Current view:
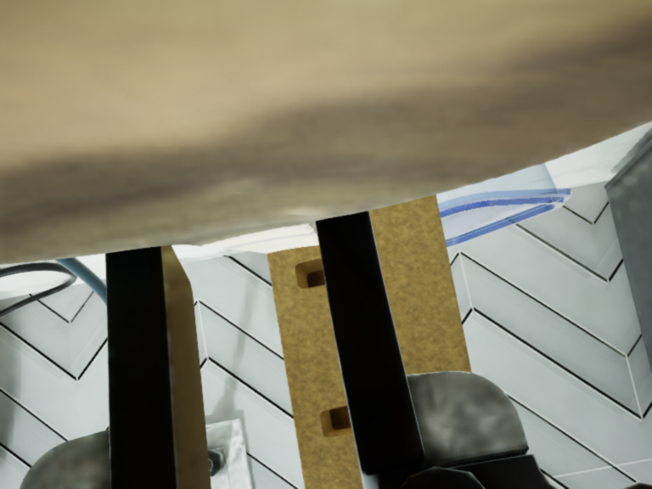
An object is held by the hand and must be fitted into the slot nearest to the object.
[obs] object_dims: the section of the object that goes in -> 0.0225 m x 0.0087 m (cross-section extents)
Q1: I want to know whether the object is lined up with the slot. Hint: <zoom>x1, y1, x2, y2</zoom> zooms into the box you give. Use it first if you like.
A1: <zoom>210, 170, 400, 360</zoom>
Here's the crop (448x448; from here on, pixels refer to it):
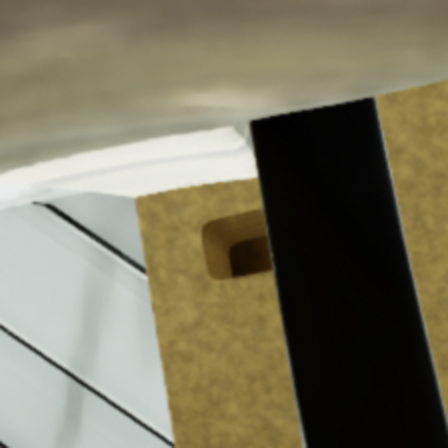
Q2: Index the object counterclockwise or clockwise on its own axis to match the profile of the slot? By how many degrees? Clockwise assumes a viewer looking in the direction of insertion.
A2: 1° counterclockwise
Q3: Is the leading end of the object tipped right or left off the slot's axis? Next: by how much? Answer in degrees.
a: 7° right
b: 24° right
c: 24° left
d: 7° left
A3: d
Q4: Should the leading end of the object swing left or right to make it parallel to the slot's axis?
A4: Right
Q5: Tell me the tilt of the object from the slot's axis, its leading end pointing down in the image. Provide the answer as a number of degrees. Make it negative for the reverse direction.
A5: -7
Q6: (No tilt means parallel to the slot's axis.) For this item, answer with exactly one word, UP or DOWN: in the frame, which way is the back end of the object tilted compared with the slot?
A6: DOWN
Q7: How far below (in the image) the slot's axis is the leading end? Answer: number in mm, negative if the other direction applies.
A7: -9.4
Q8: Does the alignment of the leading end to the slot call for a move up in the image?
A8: No
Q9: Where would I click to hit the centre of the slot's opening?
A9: [272, 238]
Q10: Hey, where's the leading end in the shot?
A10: [191, 161]
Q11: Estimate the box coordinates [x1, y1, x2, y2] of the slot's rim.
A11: [201, 200, 345, 279]
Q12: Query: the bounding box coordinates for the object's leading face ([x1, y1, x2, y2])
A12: [130, 131, 253, 193]
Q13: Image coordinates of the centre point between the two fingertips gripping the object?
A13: [86, 168]
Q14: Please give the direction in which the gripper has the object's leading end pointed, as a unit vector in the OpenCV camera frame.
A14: [-0.01, 0.03, 1.00]
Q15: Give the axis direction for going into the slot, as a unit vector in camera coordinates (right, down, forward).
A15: [0.11, 0.14, 0.98]
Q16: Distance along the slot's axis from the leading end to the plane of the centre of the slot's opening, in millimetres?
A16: Hard to tell when looking along the axis: roughly 8 to 42 mm. A look from the side would settle it.
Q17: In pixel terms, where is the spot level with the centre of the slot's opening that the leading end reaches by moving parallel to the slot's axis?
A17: [217, 186]
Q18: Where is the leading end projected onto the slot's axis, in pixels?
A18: [251, 217]
